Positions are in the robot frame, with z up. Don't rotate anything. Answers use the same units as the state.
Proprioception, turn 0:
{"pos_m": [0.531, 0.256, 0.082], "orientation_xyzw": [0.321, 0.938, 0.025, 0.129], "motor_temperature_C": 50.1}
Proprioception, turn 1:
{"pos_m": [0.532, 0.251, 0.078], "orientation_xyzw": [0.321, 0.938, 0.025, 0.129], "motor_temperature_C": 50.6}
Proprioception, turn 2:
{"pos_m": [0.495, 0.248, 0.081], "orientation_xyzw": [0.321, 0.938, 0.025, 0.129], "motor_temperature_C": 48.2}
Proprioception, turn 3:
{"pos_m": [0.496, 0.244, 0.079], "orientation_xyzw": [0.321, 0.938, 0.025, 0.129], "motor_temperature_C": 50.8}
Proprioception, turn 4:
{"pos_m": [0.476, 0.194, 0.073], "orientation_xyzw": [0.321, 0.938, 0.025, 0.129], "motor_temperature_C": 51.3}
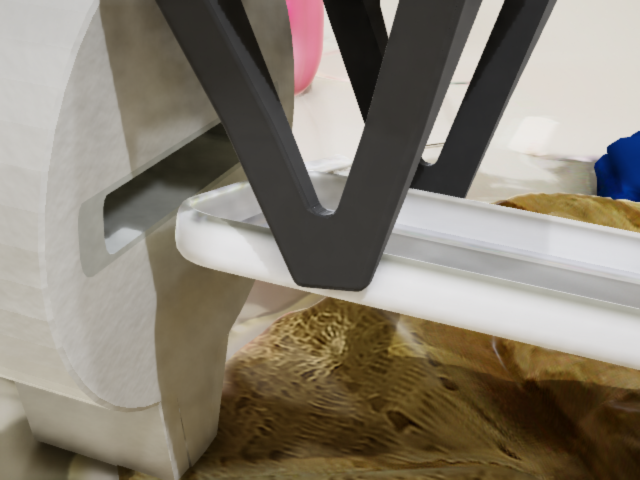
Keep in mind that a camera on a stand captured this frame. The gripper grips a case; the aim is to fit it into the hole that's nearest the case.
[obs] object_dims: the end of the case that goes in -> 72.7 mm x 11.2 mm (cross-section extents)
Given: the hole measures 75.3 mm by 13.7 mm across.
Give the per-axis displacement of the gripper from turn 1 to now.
[-0.056, -0.057, -0.005]
